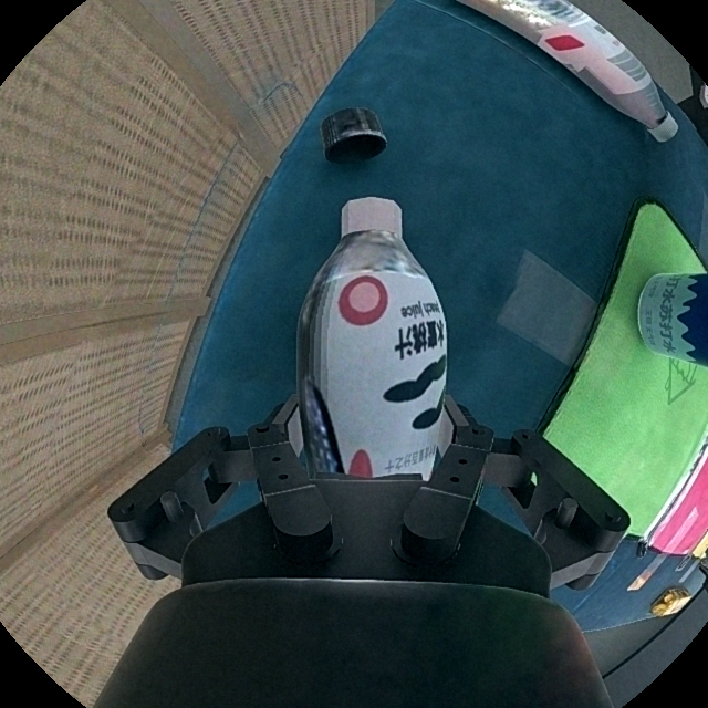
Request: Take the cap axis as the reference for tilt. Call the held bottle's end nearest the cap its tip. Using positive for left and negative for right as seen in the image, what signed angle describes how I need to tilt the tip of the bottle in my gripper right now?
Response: 11.5°
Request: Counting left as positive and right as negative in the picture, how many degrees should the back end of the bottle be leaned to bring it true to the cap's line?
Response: -11.5°
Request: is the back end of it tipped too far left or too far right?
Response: left
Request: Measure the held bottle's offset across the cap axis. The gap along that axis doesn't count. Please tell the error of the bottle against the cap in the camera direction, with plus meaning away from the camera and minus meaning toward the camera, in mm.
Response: -7.7 mm
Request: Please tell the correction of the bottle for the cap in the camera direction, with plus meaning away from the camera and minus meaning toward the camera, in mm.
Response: +7.7 mm
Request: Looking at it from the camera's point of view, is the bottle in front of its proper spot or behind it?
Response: front
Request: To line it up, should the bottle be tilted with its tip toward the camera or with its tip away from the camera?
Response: Tilt it 6.6° with its tip toward the camera.
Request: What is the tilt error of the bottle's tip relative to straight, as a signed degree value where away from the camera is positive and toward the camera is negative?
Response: +6.6°
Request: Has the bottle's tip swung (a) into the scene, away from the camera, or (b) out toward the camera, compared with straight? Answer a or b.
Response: a
